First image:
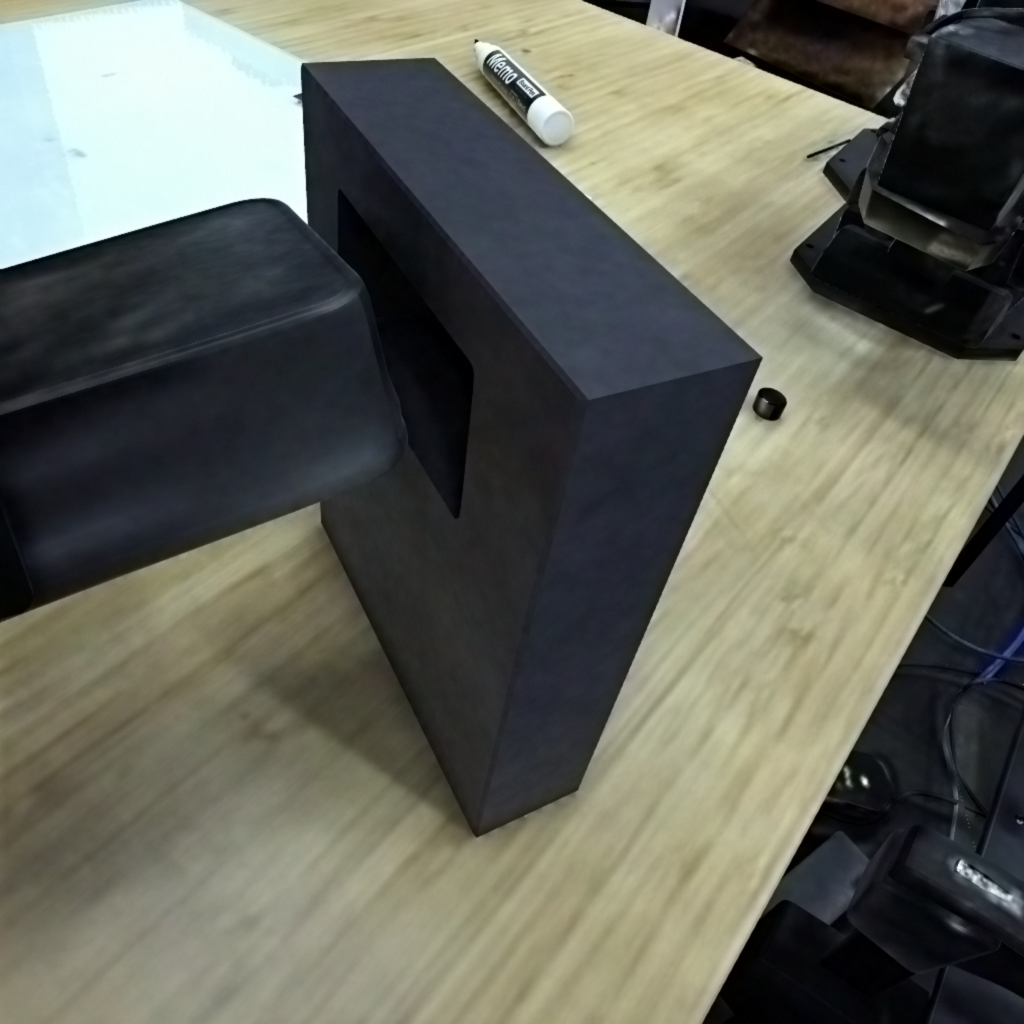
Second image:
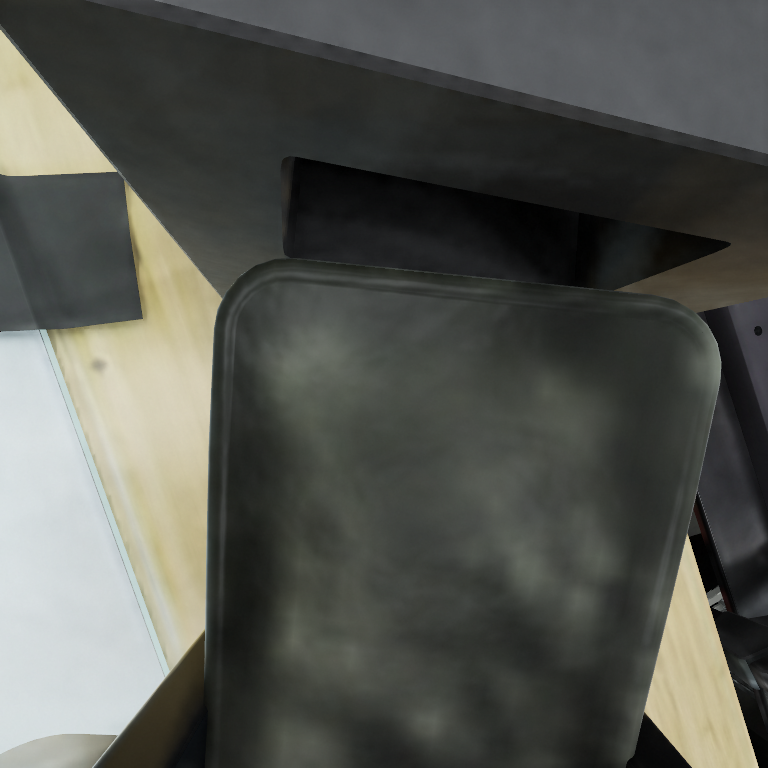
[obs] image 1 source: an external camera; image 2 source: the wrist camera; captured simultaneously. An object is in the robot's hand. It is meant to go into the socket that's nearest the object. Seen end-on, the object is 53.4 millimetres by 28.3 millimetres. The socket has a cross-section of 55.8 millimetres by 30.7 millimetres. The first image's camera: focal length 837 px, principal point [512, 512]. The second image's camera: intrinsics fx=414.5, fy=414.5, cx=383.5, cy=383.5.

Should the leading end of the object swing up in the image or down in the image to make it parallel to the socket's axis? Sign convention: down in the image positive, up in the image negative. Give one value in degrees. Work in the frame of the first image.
8.2

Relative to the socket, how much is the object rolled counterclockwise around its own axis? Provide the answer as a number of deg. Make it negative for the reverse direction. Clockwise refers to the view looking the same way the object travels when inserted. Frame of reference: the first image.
11.8

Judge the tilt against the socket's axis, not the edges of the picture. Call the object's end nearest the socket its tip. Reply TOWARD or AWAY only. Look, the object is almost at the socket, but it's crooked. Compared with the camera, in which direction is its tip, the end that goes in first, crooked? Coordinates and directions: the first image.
TOWARD

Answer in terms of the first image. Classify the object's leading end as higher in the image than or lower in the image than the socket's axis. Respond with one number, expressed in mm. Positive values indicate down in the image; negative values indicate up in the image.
-6
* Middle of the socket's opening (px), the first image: [395, 348]
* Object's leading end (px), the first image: [349, 316]
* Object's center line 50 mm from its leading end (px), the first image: [28, 422]
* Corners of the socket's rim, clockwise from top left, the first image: [335, 183], [478, 372], [458, 524], [338, 331]
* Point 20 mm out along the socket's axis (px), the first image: [276, 370]
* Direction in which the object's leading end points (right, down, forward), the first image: [0.88, -0.38, 0.29]
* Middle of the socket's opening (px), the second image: [476, 252]
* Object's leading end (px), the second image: [455, 282]
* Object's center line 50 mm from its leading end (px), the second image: [412, 634]
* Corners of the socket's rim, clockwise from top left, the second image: [270, 151], [744, 245], [578, 302], [285, 258]
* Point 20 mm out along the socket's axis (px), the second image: [465, 390]
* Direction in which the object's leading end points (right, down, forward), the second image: [0.10, -0.99, -0.11]
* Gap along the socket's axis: 6 mm
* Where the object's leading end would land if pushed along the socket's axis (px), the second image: [459, 235]
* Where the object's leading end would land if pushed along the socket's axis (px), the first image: [385, 309]

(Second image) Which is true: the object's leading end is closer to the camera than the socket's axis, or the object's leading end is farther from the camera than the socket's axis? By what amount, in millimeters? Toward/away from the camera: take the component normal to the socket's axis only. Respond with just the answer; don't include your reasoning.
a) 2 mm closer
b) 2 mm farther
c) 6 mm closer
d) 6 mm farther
c

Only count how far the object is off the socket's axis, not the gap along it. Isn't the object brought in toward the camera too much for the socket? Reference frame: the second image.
Yes
